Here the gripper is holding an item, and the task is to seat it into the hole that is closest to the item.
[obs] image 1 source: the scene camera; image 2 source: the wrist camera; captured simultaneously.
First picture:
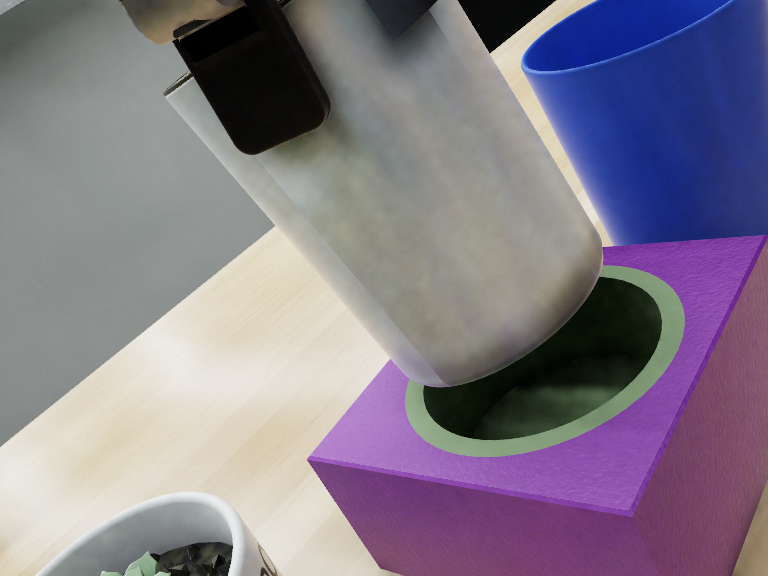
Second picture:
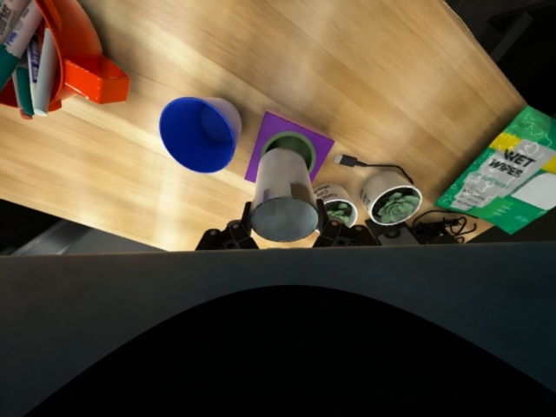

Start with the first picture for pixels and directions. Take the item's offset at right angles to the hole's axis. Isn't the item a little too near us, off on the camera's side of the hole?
No
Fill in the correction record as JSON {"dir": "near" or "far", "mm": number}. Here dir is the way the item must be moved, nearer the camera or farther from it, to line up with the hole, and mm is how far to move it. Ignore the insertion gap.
{"dir": "near", "mm": 10.3}
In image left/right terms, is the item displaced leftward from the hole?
Yes
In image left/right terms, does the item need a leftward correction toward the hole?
No
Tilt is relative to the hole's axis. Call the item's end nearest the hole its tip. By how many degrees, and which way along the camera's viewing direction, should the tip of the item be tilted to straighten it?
3° away from the camera
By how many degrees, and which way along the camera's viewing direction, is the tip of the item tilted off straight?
3° toward the camera
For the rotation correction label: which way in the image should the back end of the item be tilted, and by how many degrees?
Right, 9°
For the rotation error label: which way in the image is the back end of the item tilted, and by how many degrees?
Left, 9°
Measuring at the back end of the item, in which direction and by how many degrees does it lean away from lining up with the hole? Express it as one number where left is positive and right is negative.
+9°
